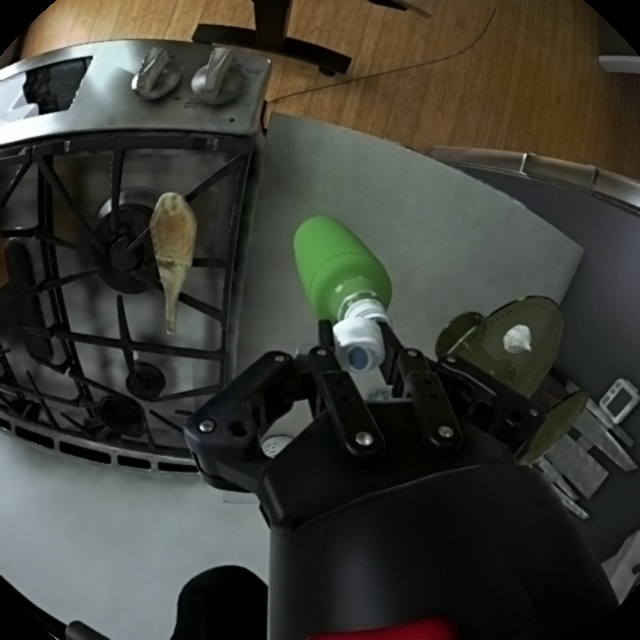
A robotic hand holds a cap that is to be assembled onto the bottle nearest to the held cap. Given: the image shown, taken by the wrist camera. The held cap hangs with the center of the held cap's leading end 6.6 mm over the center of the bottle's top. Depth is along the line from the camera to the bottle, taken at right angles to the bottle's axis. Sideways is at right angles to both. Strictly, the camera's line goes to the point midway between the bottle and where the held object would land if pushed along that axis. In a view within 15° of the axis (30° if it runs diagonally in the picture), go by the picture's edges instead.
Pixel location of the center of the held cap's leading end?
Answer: [355, 335]

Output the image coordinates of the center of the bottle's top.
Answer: [374, 334]

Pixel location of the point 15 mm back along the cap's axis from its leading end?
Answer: [358, 356]

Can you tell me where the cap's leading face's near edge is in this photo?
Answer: [344, 319]

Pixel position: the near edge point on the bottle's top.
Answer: [366, 319]

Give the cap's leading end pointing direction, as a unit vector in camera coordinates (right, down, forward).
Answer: [-0.03, -0.69, 0.72]

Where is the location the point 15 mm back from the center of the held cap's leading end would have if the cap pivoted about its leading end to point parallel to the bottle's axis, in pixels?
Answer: [362, 351]

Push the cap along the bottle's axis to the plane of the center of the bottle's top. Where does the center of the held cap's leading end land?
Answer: [352, 329]

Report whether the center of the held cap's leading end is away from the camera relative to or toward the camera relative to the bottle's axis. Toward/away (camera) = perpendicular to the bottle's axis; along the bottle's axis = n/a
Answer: Toward

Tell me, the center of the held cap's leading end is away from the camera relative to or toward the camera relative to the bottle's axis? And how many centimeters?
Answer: Toward, 1.13 cm

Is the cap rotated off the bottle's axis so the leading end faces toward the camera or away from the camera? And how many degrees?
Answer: Toward, 7°

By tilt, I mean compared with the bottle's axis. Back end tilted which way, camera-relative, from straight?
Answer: Away from the camera.

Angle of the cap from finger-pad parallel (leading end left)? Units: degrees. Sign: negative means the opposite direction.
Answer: 0

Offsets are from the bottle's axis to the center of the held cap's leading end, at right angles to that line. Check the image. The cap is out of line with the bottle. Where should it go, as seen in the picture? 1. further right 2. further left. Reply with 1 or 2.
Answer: 1

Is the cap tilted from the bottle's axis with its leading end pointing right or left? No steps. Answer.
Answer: Right
